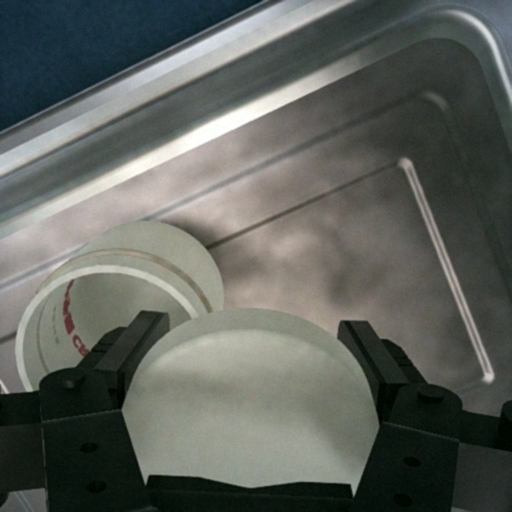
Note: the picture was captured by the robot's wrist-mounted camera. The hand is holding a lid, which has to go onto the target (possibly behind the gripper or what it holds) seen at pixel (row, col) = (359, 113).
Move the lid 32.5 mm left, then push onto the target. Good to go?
Not yet. Swing the lid's rear end 6 degrees closer to the camera, pivoting on its leading end. Then make that move, and slide it straight on.
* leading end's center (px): (249, 415)
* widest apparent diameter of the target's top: 199 px
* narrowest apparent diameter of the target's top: 178 px
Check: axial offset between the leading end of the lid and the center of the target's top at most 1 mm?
no
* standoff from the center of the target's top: 9.6 mm
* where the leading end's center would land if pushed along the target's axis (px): (250, 393)
